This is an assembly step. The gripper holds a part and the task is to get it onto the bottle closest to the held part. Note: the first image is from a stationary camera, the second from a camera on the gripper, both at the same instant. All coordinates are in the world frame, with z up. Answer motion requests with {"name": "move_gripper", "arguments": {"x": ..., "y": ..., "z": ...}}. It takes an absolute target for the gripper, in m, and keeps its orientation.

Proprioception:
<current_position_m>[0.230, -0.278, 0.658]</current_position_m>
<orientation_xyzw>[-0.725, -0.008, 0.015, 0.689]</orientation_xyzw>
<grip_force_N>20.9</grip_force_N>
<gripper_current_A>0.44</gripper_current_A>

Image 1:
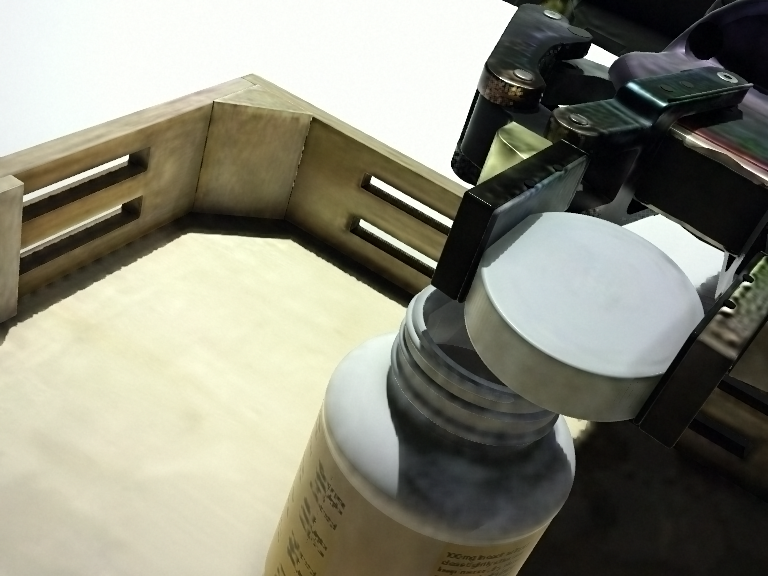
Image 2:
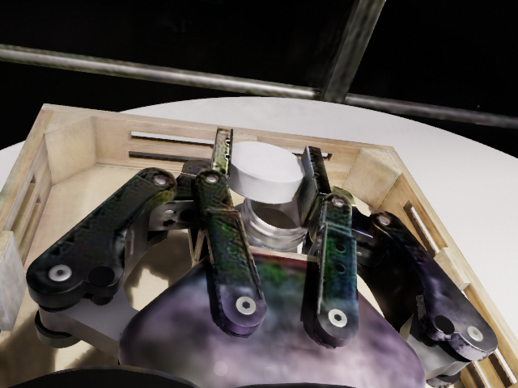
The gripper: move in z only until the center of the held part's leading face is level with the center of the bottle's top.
{"name": "move_gripper", "arguments": {"x": 0.230, "y": -0.278, "z": 0.647}}
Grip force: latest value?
20.9 N
